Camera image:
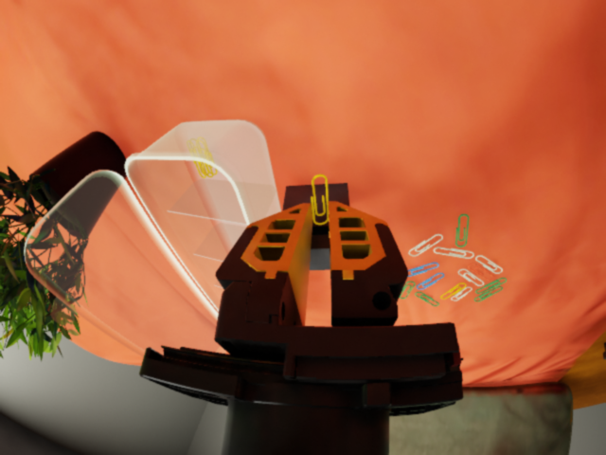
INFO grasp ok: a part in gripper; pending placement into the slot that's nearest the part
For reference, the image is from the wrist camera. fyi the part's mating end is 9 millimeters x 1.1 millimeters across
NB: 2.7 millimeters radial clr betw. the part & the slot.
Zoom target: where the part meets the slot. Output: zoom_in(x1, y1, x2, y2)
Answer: zoom_in(270, 160, 370, 260)
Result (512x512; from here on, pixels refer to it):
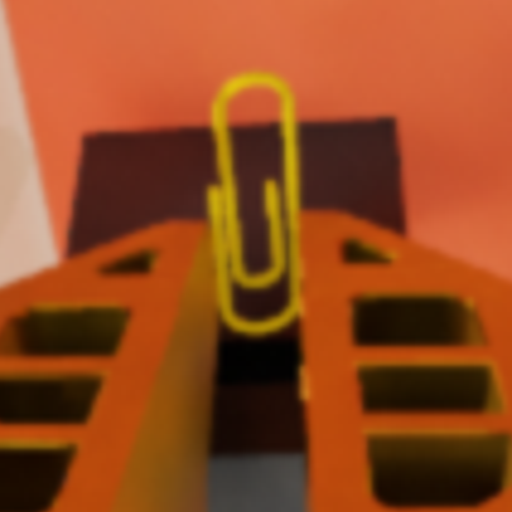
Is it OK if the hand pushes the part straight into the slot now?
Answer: Not yet. Turn the part 12° clockwise, as seen from its back end. Then slide it straight in.
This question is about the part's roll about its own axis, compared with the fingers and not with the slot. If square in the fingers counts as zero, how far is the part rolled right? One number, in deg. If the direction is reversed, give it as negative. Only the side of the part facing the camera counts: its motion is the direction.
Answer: +13
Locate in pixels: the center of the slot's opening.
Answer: [266, 361]
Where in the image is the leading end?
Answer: [264, 331]
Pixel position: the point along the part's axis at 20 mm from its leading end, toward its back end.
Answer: [252, 195]
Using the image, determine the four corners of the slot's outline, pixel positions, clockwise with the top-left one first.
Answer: [202, 341], [330, 336], [331, 381], [200, 385]
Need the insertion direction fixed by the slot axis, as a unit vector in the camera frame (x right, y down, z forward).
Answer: [0.12, 0.67, 0.73]
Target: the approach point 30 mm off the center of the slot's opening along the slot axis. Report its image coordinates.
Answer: [245, 151]
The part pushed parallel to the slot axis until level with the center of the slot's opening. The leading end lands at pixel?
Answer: [266, 355]
